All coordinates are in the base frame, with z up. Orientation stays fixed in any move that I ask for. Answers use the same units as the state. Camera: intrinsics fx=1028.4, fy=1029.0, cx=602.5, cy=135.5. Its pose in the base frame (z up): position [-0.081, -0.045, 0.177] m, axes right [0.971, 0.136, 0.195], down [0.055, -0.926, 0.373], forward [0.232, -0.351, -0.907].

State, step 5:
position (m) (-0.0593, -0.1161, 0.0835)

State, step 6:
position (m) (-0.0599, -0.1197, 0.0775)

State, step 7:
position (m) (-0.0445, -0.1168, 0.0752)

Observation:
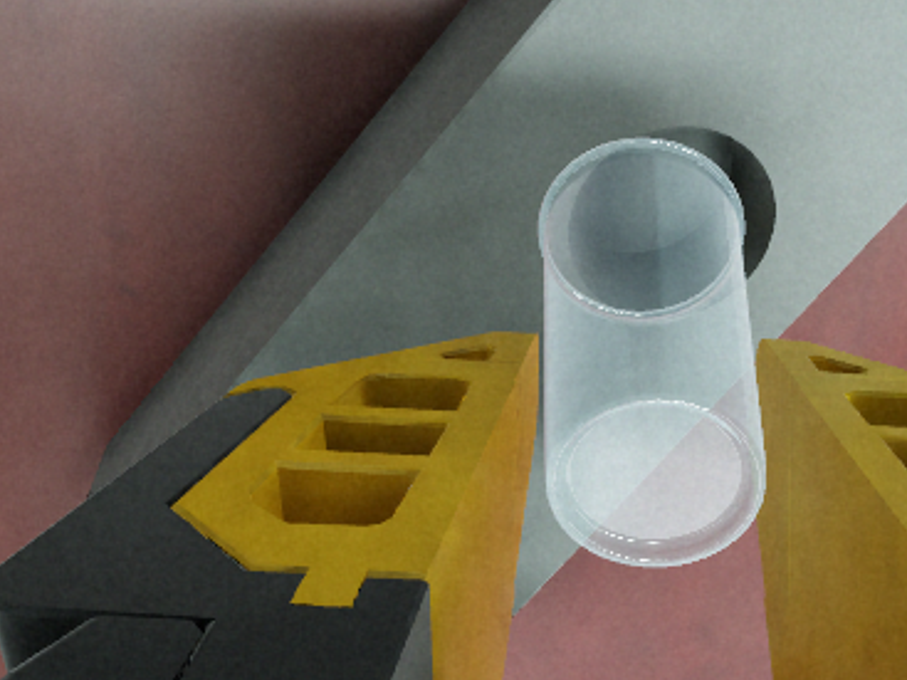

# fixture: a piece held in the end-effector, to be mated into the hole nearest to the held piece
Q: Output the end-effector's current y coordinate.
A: -0.1168
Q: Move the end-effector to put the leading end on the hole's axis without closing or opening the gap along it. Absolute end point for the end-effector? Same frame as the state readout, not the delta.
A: (-0.0362, -0.1203, 0.0752)
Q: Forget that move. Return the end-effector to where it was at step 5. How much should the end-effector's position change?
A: (-0.0148, 0.0007, 0.0083)
